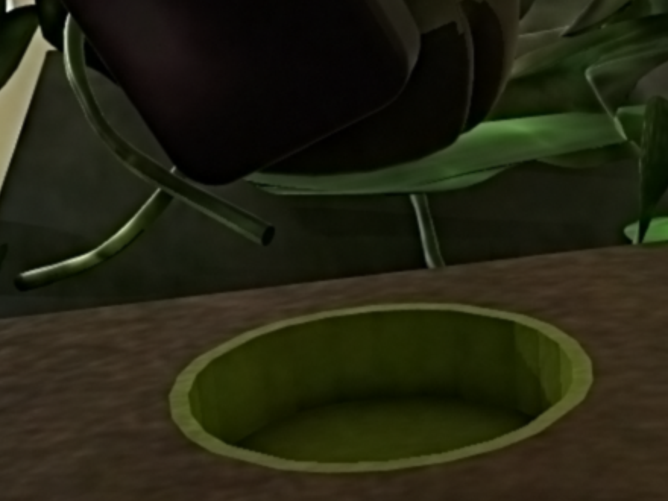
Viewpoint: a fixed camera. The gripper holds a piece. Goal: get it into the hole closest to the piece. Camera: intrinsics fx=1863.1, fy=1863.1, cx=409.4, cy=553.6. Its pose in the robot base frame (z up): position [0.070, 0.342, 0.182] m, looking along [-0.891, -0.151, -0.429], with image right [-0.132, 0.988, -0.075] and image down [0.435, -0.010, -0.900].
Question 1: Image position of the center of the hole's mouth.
[379, 378]
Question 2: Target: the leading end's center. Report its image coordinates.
[317, 98]
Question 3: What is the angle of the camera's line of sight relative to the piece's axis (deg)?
65°
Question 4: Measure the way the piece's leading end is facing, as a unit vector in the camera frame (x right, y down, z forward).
[-0.01, 0.78, 0.62]
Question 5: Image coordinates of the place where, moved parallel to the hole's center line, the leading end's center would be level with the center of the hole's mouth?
[343, 369]
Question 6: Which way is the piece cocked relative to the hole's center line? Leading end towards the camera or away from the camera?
away
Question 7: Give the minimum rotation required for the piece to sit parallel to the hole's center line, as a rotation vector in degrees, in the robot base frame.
[7, -12, 0]
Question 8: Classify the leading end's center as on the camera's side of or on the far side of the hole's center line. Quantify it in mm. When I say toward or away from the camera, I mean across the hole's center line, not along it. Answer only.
far side, 3 mm
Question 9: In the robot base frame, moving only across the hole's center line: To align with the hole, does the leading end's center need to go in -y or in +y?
+y
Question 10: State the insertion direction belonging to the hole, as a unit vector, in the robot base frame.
[0.00, 0.00, -1.00]
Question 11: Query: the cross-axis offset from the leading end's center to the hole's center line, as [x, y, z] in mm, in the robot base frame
[2.8, 4.0, 0.0]
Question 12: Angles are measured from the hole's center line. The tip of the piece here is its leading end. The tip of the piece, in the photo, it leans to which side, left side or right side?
left
